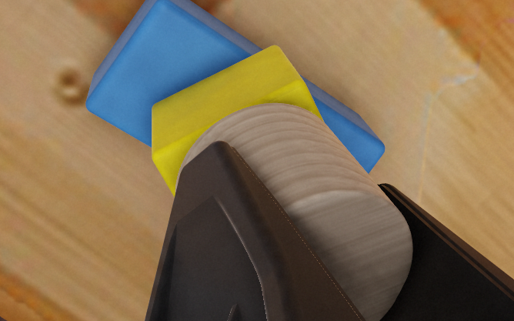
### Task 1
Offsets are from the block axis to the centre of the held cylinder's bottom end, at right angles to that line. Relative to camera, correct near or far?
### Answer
Far

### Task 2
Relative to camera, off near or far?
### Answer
Near

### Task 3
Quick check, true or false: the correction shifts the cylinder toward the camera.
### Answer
False

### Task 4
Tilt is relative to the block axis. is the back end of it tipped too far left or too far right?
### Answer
right

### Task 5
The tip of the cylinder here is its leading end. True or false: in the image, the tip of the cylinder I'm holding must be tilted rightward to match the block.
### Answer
True

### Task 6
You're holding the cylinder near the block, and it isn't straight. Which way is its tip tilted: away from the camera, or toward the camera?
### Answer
toward

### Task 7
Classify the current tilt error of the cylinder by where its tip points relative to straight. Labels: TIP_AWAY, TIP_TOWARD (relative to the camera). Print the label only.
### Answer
TIP_TOWARD
